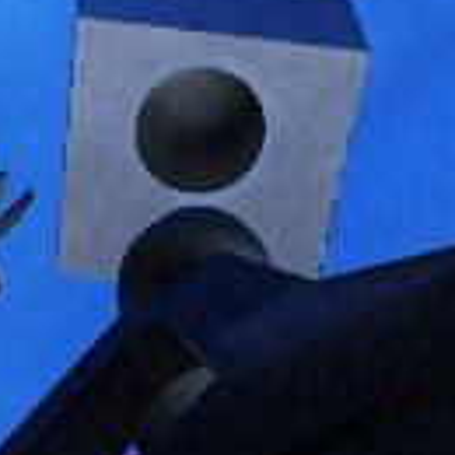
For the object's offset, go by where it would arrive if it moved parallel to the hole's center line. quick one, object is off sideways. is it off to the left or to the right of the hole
to the right
